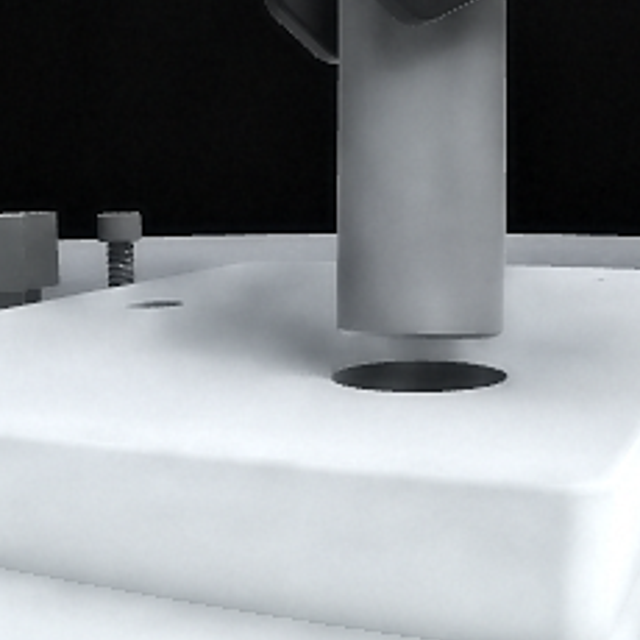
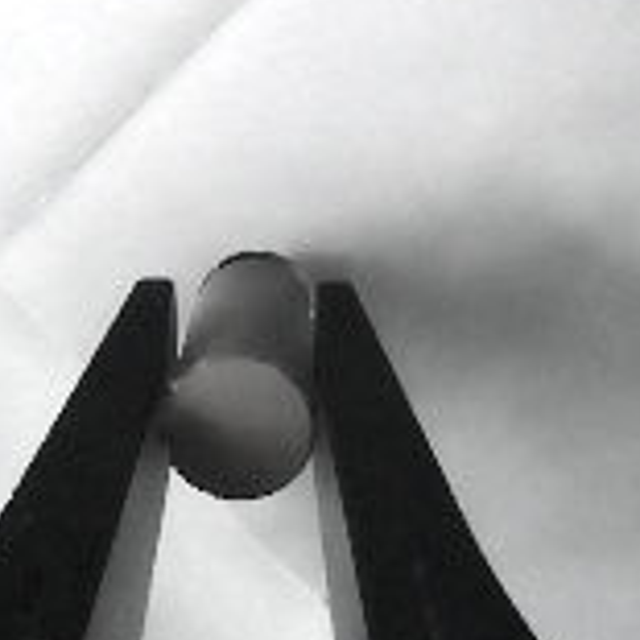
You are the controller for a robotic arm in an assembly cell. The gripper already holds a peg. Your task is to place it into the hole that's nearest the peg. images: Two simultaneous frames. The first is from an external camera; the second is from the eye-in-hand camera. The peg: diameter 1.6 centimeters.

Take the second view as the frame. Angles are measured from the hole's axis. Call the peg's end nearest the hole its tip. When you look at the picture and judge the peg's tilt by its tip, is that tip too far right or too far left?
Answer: The tip is too far left.
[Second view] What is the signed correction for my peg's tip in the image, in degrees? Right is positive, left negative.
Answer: 4.2°
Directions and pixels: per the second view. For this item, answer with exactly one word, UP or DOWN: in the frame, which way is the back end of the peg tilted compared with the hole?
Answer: DOWN
